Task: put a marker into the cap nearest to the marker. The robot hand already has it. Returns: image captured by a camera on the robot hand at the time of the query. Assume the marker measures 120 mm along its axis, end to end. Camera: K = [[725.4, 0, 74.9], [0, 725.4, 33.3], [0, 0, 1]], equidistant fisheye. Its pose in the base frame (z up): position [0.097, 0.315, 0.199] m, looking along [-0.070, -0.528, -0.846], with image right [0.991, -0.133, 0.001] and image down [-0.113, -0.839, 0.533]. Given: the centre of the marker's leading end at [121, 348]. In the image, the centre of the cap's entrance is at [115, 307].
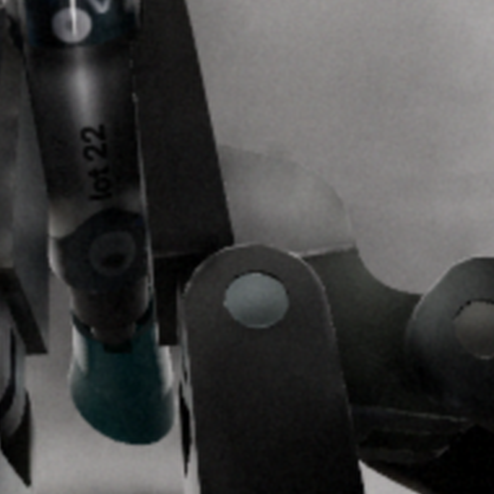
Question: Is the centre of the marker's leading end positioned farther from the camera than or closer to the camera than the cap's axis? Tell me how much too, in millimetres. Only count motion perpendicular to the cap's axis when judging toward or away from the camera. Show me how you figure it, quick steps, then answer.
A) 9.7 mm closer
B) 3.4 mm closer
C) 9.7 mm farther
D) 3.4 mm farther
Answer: Leading end at [121, 348], cap at [115, 307]
Gap along the axis ≈ 0.8 mm
Pushed straight in, it lands at [121, 350]
Its miss has a component of 43.5 px closer to the camera
Scale that way ≈ 4.48 px/mm
Offset = 43.5 / 4.48 = 9.7 mm
Final answer: A
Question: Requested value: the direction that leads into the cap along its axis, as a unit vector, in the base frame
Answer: [0.00, -1.00, 0.02]
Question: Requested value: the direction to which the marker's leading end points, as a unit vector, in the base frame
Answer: [-0.02, -1.00, 0.08]
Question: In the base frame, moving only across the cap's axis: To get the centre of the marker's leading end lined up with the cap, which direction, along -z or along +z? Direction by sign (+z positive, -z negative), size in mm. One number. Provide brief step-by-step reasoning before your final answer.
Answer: Move right ≈ 0.2 mm, along [1.00, 0.00, -0.09]
Move farther from the camera ≈ 9.7 mm, along [-0.09, -0.02, -1.00]
z: 0.2 × -0.09 + 9.7 × -1.0 = -9.7 mm
Final answer: -9.7
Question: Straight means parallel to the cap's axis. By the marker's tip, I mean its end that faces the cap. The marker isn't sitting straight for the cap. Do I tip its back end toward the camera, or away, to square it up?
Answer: Toward
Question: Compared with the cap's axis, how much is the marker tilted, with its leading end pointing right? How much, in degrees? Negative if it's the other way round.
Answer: -1
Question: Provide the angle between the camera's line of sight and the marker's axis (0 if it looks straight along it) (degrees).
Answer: 37°
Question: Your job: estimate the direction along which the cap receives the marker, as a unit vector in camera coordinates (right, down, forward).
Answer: [0.13, 0.85, 0.51]
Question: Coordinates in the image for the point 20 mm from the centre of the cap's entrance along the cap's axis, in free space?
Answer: [103, 234]
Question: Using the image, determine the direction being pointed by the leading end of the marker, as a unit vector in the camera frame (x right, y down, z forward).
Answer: [0.11, 0.88, 0.46]
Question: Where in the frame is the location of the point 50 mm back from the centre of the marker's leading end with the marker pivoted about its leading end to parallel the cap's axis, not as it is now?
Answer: [84, 122]
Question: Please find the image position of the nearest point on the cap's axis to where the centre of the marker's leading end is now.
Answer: [115, 305]
